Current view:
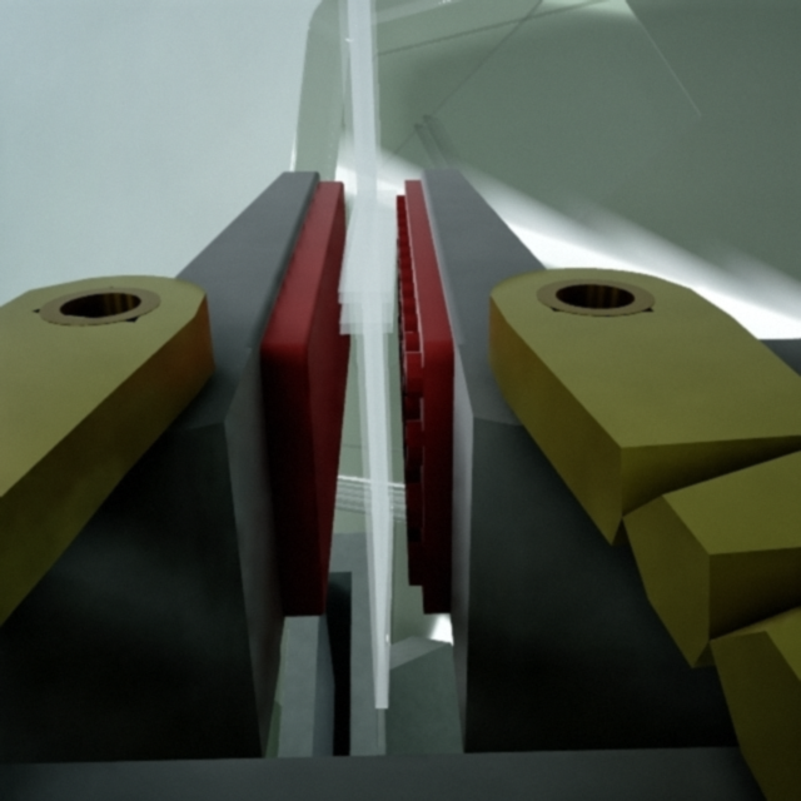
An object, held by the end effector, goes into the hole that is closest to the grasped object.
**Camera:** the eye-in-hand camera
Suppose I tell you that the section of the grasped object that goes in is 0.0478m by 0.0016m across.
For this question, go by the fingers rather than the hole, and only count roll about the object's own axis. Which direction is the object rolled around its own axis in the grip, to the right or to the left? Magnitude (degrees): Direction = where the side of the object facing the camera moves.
left, 1 degree
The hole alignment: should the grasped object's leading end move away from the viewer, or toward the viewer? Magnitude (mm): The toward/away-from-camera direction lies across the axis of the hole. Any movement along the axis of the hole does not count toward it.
toward, 2 mm
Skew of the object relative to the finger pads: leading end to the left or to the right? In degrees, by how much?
right, 1 degree
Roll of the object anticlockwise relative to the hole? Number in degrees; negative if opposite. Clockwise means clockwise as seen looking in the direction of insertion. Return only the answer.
-2
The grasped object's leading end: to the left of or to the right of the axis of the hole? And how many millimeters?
right, 10 mm
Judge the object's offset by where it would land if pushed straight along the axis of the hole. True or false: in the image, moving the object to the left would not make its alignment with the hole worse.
True
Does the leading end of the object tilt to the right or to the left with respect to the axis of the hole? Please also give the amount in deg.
left, 1 degree
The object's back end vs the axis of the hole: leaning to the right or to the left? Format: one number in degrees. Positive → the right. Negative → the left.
1
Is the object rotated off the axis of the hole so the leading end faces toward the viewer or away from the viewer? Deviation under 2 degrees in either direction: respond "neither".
toward
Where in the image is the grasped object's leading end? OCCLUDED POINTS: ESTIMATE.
(386, 596)
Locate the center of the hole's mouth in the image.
(332, 691)
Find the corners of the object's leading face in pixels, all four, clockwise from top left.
(384, 511), (393, 511), (387, 713), (375, 713)
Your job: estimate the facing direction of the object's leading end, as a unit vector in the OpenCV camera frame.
[0.03, 0.90, 0.44]
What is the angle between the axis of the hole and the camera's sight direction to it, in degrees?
35 degrees
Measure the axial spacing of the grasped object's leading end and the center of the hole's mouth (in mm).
20 mm
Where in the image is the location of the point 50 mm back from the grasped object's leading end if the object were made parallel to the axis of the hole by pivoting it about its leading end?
(370, 323)
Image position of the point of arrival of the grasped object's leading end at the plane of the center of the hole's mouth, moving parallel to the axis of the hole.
(390, 673)
